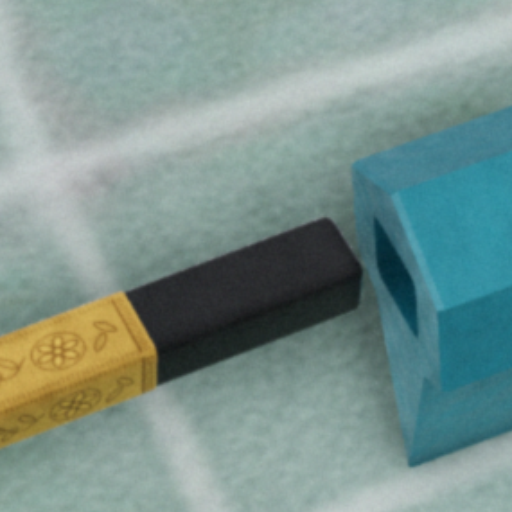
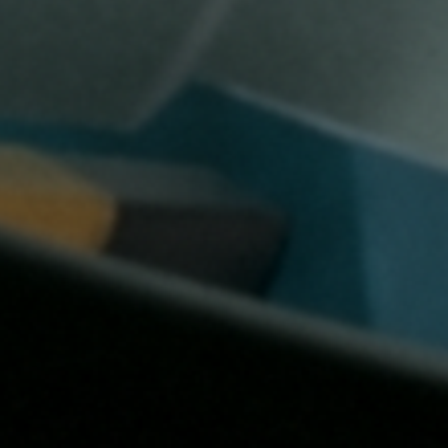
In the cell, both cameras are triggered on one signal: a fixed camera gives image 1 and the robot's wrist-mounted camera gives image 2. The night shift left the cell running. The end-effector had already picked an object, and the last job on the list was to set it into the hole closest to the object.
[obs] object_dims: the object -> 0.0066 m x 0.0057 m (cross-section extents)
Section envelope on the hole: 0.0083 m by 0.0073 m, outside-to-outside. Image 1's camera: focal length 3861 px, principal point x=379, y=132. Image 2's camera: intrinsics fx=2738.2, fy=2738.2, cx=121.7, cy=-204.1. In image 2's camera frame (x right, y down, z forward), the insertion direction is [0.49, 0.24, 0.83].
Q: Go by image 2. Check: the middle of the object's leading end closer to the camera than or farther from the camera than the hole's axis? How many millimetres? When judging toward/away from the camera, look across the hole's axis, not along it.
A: Closer, 2.5 mm

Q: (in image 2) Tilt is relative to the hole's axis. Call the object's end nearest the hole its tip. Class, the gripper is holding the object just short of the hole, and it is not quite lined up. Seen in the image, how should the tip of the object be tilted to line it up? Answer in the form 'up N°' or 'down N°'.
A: down 4.5°

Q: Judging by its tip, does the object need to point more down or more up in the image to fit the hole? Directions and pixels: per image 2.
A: down

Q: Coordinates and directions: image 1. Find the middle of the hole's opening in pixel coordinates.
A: x=396, y=277

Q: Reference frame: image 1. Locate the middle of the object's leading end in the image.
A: x=348, y=260

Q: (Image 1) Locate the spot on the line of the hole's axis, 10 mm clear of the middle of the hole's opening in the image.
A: x=278, y=319

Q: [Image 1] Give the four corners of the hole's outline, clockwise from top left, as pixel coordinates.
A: x=373, y=211, x=415, y=283, x=419, y=343, x=377, y=271

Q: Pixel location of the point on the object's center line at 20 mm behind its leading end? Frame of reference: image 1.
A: x=115, y=349

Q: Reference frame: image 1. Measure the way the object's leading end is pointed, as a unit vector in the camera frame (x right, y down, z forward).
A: [0.89, -0.33, 0.32]

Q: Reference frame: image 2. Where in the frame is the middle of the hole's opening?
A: x=209, y=266

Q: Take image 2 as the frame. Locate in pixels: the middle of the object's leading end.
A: x=225, y=249

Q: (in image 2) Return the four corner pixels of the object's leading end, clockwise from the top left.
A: x=207, y=164, x=299, y=216, x=243, y=336, x=153, y=282

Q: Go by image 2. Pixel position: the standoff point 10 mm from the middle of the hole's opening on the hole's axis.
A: x=109, y=245

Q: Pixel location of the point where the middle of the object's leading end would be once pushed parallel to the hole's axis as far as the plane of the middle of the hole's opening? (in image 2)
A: x=257, y=257

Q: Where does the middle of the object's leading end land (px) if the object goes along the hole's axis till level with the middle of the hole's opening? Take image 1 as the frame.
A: x=387, y=246
